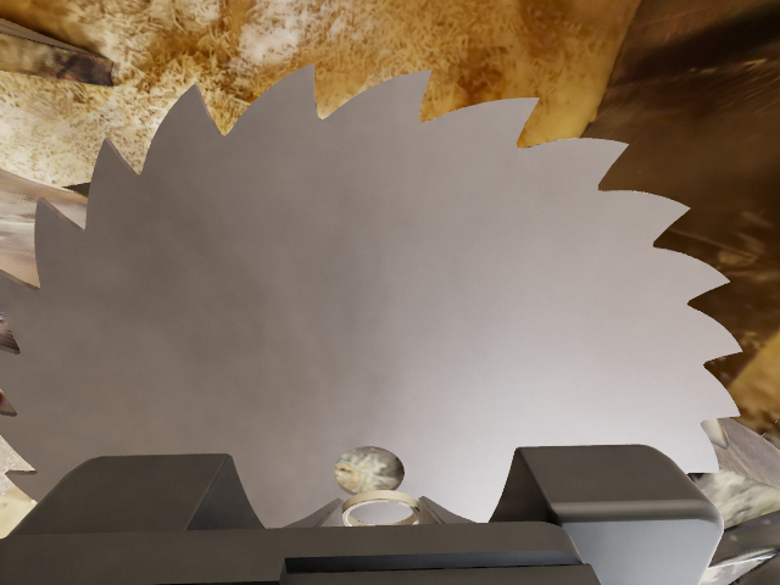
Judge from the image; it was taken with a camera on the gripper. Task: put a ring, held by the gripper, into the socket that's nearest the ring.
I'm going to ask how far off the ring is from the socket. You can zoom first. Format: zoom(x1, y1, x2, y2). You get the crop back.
zoom(300, 400, 450, 550)
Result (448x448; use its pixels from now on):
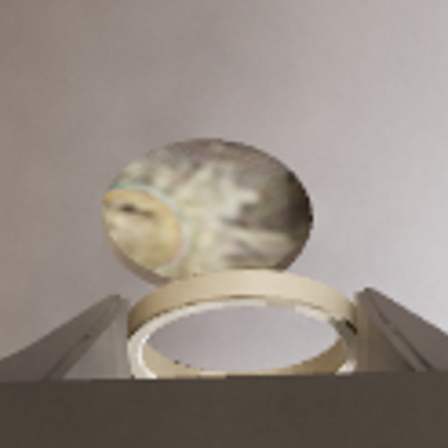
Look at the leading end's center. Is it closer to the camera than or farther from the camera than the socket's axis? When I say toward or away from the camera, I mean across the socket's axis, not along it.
Closer
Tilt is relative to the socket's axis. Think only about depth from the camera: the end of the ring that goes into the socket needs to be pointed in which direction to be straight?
Away from the camera
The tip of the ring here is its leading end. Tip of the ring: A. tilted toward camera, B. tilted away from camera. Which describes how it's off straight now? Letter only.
A
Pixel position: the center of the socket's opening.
[207, 220]
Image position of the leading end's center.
[242, 327]
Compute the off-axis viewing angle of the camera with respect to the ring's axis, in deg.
66 deg
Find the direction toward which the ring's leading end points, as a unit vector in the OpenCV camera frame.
[-0.03, -0.60, 0.80]
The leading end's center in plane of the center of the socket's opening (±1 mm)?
No
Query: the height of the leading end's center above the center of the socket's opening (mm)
19.1 mm
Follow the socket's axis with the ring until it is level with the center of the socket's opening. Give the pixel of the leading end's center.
[242, 206]
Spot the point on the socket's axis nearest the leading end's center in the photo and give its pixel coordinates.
[202, 342]
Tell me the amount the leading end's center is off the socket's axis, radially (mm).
5.8 mm
